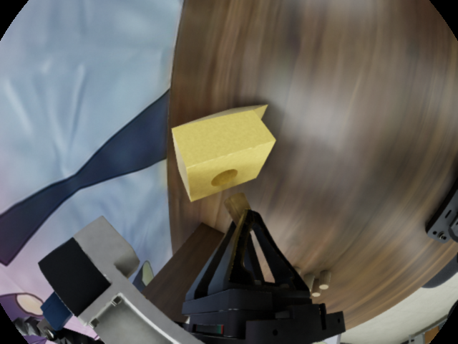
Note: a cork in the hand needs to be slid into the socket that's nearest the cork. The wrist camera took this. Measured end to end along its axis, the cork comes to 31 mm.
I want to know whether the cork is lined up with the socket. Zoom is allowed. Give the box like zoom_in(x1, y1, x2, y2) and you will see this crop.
zoom_in(190, 130, 290, 230)
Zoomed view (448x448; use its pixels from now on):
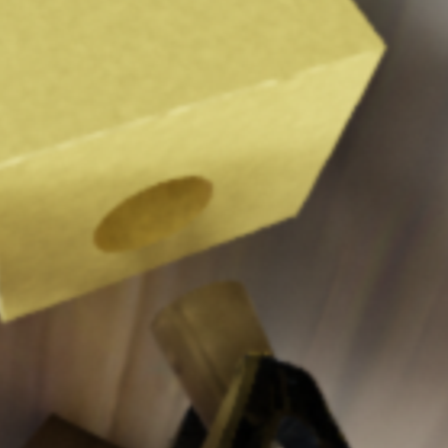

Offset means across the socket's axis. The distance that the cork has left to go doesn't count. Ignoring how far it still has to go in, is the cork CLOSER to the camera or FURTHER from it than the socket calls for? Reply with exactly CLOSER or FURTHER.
FURTHER

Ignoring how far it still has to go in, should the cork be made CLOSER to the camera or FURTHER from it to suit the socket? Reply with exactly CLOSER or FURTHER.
CLOSER

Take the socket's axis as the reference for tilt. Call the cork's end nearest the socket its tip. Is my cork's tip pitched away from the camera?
Yes.

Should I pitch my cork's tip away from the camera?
No.

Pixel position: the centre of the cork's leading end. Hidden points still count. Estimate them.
(196, 309)

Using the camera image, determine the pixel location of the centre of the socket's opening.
(154, 215)

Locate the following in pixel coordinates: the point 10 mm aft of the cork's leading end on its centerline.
(219, 353)

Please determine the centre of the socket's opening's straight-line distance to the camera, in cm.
14.6 cm

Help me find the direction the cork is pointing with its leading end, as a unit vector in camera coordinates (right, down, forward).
[-0.41, -0.77, 0.48]

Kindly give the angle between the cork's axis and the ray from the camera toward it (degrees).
69.3°

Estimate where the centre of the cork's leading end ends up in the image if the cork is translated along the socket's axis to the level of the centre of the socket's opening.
(167, 251)

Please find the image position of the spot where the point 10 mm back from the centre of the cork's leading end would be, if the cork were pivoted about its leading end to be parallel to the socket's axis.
(219, 354)

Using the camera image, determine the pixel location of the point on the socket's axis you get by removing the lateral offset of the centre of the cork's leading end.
(187, 280)
